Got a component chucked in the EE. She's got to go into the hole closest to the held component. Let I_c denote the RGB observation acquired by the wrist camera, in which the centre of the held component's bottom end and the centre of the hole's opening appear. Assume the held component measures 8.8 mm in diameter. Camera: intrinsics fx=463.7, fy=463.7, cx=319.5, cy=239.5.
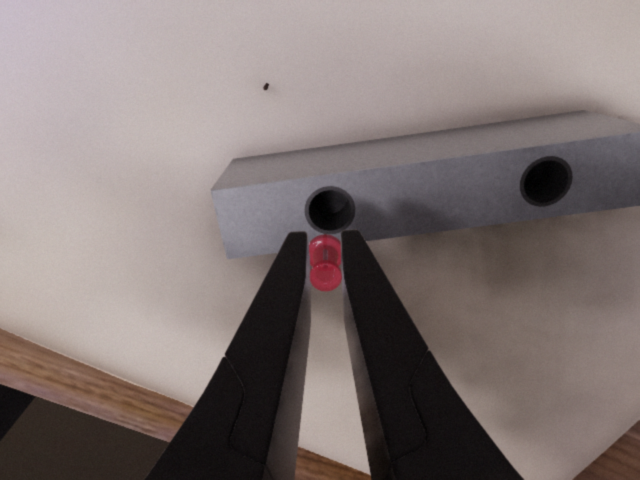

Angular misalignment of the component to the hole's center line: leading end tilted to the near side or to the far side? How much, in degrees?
0.8° to the near side
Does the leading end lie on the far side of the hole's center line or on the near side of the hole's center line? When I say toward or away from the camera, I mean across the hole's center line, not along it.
Far side
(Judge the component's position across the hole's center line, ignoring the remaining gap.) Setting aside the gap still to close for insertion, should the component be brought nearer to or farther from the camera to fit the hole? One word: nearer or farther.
nearer
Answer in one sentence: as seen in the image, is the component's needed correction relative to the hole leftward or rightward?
Its needed correction is rightward.
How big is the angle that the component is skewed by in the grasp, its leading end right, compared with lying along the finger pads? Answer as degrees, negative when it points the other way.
-0.4
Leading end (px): x=324, y=232
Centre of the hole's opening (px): x=330, y=210
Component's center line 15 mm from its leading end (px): x=325, y=258
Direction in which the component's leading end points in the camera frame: [0.00, -0.40, 0.92]
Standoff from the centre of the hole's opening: 15 mm
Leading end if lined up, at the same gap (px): x=331, y=229
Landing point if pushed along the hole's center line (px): x=323, y=213
